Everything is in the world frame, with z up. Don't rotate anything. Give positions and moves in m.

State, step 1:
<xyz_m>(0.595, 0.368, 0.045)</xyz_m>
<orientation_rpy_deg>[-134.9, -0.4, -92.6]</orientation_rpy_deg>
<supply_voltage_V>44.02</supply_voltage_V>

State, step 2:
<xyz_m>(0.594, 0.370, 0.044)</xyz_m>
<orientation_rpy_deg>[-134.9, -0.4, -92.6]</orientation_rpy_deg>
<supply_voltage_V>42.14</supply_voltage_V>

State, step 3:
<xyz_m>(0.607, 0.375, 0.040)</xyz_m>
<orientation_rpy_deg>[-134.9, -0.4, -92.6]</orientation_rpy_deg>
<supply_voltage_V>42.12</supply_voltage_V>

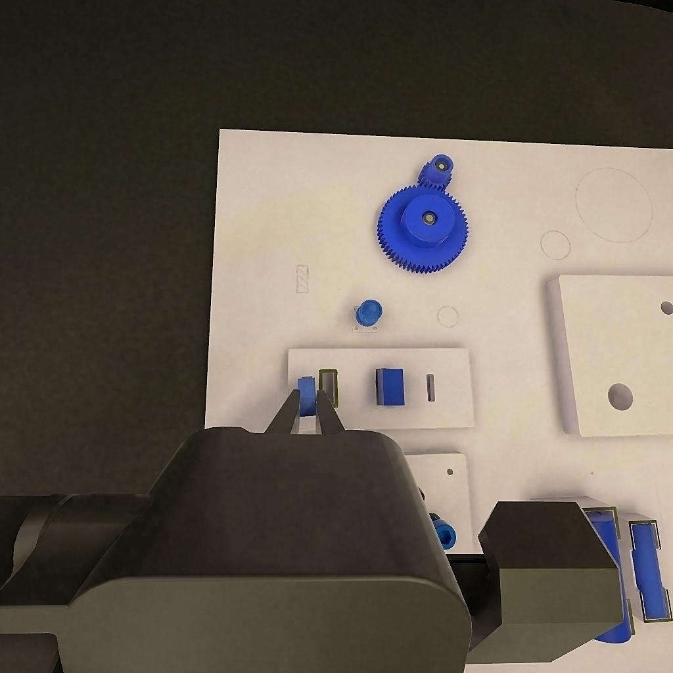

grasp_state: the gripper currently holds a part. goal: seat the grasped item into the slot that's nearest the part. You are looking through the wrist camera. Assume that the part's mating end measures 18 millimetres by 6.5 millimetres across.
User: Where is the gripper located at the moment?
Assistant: (0.607, 0.375, 0.040)
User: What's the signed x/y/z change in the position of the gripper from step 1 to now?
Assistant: (0.012, 0.007, -0.005)
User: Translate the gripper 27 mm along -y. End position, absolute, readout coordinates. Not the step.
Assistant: (0.607, 0.348, 0.040)
